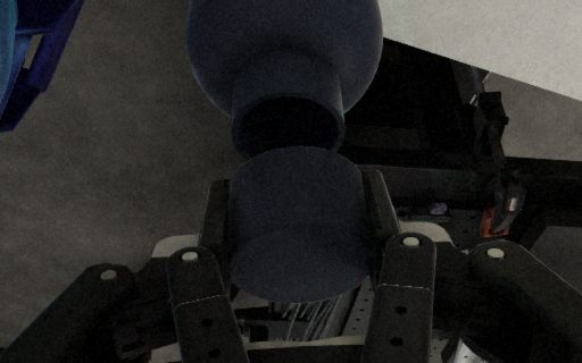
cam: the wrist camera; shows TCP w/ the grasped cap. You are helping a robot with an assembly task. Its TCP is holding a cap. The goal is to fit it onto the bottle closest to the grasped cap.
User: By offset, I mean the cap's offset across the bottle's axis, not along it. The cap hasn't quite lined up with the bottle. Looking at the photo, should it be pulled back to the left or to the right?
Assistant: It should be pulled back to the left.

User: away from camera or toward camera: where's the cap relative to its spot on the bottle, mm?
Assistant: away from camera, 6.7 mm

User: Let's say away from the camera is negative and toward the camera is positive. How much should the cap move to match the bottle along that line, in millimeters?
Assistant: +6.7 mm

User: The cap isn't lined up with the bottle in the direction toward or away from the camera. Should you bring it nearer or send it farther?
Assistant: Nearer
